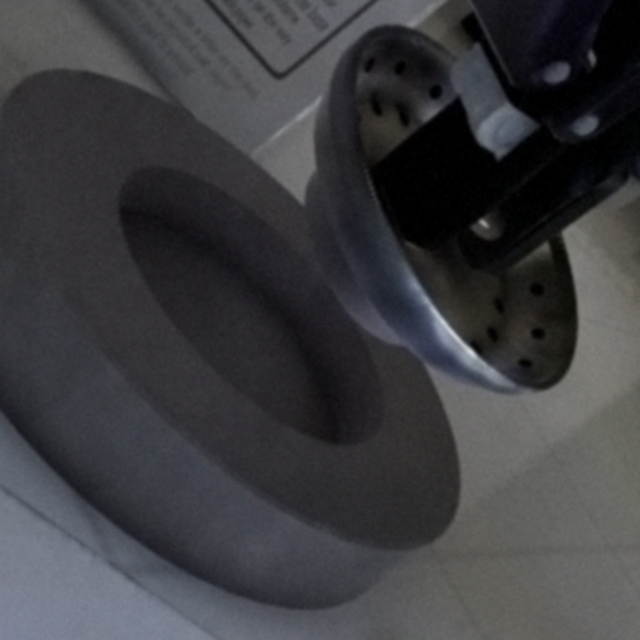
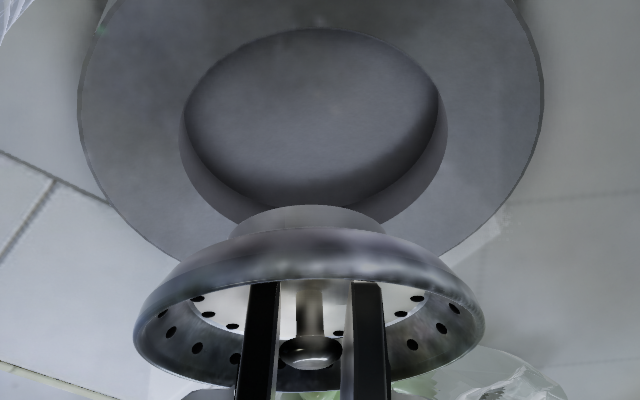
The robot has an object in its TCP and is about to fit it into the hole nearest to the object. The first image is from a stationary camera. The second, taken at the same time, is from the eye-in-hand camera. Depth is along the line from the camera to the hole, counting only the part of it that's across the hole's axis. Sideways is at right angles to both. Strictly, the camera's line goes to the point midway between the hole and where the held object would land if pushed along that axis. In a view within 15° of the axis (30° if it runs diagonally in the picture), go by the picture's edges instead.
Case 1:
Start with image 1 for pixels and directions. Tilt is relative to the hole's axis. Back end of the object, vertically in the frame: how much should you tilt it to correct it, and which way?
13°, up
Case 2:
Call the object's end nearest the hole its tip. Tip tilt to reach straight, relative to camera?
9° toward the camera.
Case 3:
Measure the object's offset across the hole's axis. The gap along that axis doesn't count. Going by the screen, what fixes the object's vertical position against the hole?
Bring it higher
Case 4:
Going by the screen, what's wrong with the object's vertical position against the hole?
It's low
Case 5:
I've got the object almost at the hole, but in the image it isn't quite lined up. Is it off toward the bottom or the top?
bottom
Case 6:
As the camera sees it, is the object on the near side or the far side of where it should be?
the near side
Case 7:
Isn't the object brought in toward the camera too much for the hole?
Yes
